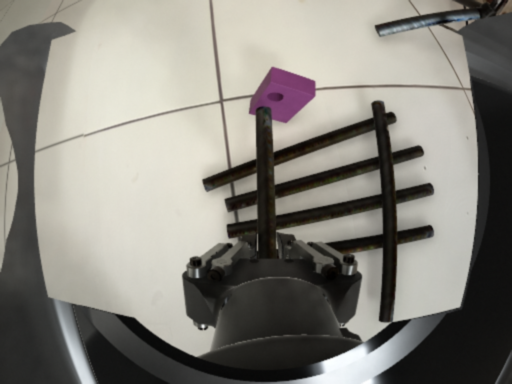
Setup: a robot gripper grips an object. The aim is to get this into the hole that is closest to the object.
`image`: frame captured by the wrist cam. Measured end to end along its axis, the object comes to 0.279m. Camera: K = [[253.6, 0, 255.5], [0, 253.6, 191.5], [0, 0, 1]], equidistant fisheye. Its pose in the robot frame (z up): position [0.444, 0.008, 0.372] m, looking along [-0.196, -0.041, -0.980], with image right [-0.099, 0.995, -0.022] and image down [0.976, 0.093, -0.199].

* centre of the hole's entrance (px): (275, 97)
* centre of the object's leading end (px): (263, 110)
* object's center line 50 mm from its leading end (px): (265, 151)
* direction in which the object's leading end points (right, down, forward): [-0.01, -0.96, 0.28]
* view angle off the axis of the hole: 56.9°
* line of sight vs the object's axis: 55.5°
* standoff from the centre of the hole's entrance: 0.0170 m
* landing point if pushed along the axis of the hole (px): (265, 98)
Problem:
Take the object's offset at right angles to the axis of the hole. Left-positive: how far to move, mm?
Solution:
-11.8 mm
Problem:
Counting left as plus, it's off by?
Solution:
11.8 mm
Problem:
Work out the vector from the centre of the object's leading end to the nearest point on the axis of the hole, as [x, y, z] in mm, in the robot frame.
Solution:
[0.0, 11.9, 4.6]
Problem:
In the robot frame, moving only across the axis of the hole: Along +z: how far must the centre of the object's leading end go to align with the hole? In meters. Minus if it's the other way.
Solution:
0.0046
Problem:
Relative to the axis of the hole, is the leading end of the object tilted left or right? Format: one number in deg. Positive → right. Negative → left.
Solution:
-6.5
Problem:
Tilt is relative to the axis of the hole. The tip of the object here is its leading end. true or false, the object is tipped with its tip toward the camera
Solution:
false
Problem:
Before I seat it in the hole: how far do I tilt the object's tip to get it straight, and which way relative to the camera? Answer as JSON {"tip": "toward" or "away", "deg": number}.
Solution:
{"tip": "toward", "deg": 4.8}
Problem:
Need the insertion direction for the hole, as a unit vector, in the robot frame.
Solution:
[-1.00, 0.00, 0.00]
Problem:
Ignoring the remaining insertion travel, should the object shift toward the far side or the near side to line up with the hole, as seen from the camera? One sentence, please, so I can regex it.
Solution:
It should shift toward the near side.
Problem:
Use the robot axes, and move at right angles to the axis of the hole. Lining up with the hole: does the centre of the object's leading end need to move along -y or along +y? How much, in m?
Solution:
+y, 0.0119 m
